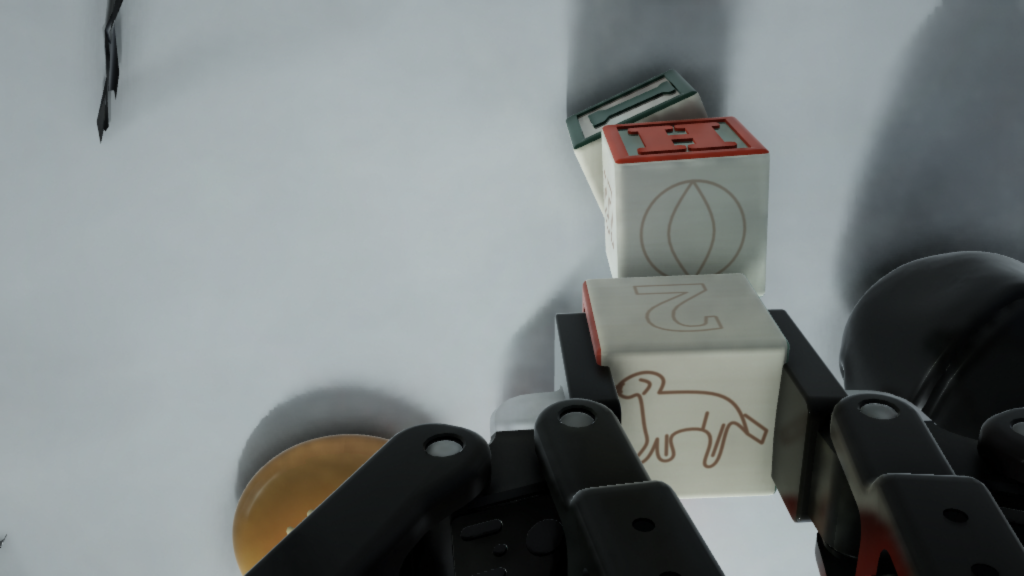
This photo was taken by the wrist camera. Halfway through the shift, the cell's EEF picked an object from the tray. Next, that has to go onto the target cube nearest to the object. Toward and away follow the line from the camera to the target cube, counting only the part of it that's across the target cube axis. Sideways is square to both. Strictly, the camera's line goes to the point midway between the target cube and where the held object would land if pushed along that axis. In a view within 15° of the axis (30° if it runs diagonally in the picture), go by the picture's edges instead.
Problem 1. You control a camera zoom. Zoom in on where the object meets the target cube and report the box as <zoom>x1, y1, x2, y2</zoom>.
<zoom>360, 26, 910, 576</zoom>
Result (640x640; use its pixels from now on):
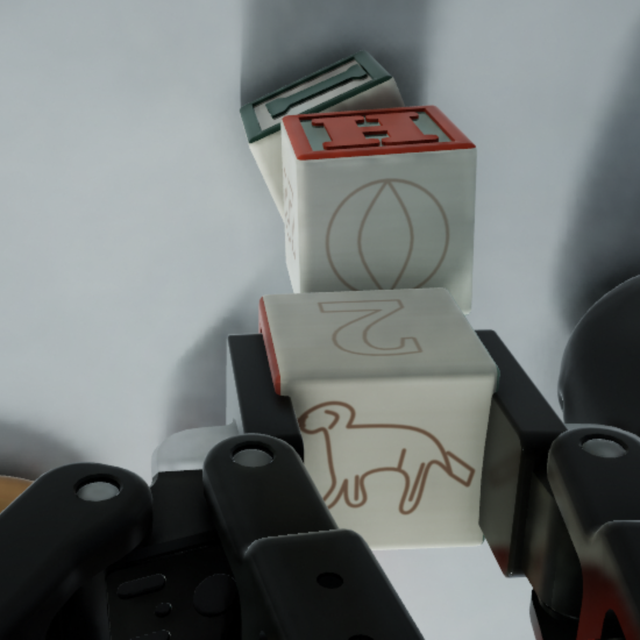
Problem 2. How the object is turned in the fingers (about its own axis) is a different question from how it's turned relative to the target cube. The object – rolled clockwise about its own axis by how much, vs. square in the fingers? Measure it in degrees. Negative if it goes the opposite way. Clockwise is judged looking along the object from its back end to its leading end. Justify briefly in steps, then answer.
Across its leading end, its midline runs from (258, 374) to (443, 367)
Square in the fingers, that would run from (258, 373) to (443, 368)
So it's rolled about 1° anticlockwise
Final answer: -1
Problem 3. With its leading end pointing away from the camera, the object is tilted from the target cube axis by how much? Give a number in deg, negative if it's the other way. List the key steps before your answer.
Leading end at (350, 370)
30 mm back along its center line: (386, 463)
If it were straight, that would be at (383, 465)
The difference has a component of 0.3 px nearer to the camera
At about 6.07 px/mm, that's 0.3 / 6.07 = 0.0 mm
Its back end leans asin(0.0 / 30) = 0° that way
Final answer: 0
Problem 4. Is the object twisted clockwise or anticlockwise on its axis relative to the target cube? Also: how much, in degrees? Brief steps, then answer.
Across its leading end, its midline runs from (258, 374) to (443, 367)
Matched to the target cube, that would run from (258, 377) to (443, 363)
So it's rolled about 2° clockwise
Final answer: 2° clockwise
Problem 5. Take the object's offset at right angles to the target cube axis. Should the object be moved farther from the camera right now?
No
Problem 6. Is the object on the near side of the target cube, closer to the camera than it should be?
No
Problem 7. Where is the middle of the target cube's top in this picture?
(387, 240)
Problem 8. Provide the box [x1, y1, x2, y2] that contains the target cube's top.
[296, 144, 479, 330]
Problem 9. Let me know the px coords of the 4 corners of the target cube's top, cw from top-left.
(296, 157), (479, 144), (473, 318), (301, 330)
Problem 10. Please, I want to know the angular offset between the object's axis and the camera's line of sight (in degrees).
28
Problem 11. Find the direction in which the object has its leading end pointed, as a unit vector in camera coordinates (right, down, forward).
[-0.02, -0.38, 0.92]
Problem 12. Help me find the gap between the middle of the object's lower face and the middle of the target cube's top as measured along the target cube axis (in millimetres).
9.2
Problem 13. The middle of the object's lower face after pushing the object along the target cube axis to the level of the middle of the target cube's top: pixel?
(342, 347)
